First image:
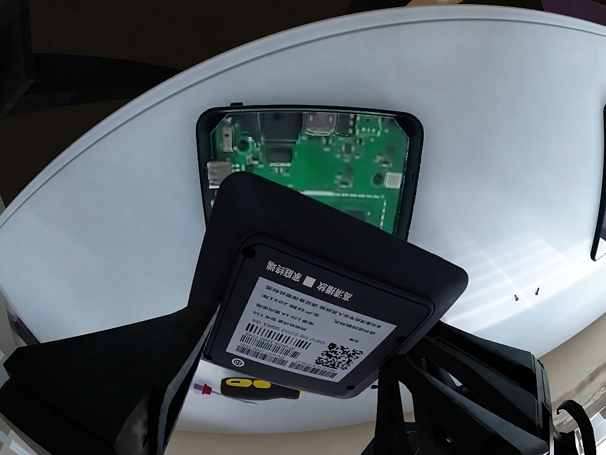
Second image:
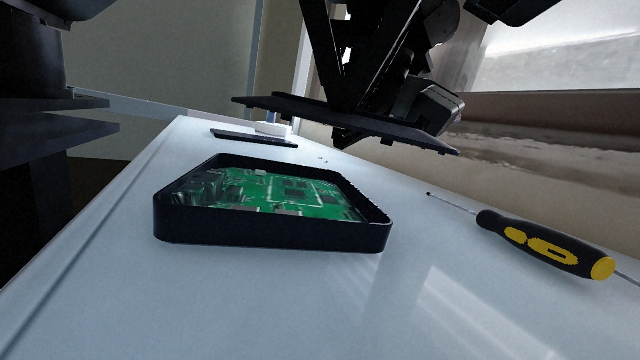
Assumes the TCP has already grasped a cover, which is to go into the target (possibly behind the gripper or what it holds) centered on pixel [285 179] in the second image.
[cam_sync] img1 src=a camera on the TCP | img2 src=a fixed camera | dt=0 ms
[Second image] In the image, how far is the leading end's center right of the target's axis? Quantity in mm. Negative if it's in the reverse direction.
32
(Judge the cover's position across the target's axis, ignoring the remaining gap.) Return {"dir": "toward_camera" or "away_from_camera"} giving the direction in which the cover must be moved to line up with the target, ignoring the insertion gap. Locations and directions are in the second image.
{"dir": "toward_camera"}
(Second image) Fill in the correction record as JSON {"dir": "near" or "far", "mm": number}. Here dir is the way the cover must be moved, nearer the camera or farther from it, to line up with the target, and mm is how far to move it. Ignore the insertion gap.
{"dir": "near", "mm": 8}
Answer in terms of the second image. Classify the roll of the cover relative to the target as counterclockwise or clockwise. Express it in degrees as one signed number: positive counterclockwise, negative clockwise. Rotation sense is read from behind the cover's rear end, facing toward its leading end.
-23.3
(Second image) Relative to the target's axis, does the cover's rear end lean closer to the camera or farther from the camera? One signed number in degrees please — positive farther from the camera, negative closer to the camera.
-1.6
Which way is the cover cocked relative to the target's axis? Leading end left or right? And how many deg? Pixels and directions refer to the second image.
1.0° left
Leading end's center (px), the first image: (309, 321)
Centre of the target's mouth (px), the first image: (308, 217)
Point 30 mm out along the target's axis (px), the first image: (309, 247)
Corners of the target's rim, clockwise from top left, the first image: (196, 112), (423, 117), (391, 298), (220, 295)
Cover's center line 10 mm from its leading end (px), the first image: (309, 338)
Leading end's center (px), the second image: (343, 131)
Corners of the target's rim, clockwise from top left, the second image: (146, 201), (220, 152), (336, 170), (397, 225)
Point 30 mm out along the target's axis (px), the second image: (293, 135)
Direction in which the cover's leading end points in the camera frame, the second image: [-0.22, 0.93, 0.28]
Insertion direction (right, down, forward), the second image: [-0.21, 0.94, 0.25]
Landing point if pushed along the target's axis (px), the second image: (330, 185)
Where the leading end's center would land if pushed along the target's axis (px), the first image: (308, 271)
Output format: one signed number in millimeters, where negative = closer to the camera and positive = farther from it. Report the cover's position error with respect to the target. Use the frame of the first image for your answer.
33
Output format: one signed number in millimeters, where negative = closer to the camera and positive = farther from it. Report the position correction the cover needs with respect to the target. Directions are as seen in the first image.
-33
